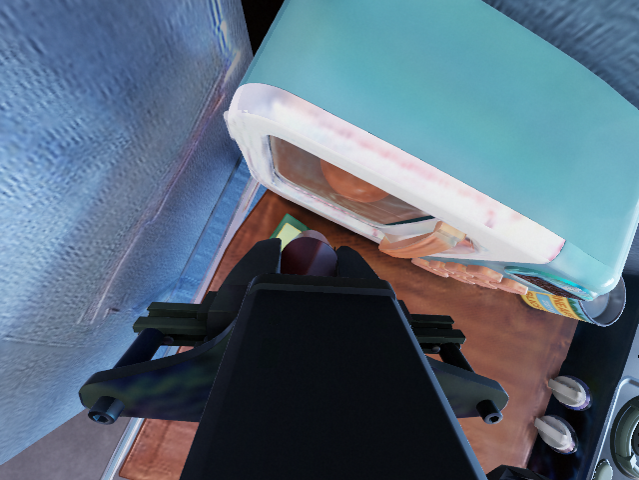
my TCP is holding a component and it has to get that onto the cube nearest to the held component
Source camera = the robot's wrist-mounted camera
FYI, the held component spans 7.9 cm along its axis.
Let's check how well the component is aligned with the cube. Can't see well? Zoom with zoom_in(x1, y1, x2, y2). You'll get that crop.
zoom_in(230, 190, 400, 360)
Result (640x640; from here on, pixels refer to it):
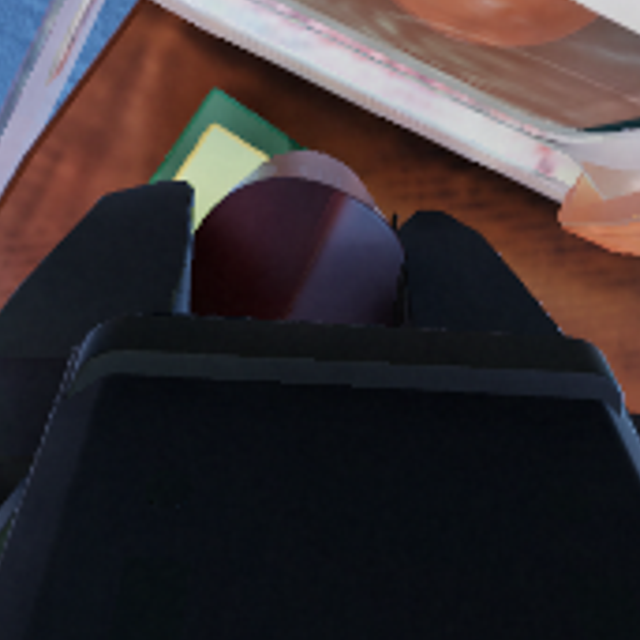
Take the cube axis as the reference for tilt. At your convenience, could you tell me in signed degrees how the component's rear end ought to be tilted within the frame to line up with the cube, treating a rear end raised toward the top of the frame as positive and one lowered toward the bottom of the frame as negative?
+5°
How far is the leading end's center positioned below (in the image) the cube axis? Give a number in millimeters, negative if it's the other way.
0
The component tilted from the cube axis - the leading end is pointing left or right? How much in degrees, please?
right, 8°
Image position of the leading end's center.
(302, 221)
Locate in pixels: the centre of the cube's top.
(235, 221)
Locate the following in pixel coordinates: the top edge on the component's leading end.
(302, 150)
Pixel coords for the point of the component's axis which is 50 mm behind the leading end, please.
(297, 265)
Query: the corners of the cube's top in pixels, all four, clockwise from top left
(212, 118), (337, 200), (258, 324), (130, 243)
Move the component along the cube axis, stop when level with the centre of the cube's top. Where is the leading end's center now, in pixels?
(297, 220)
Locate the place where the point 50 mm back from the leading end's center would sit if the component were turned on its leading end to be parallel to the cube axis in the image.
(346, 232)
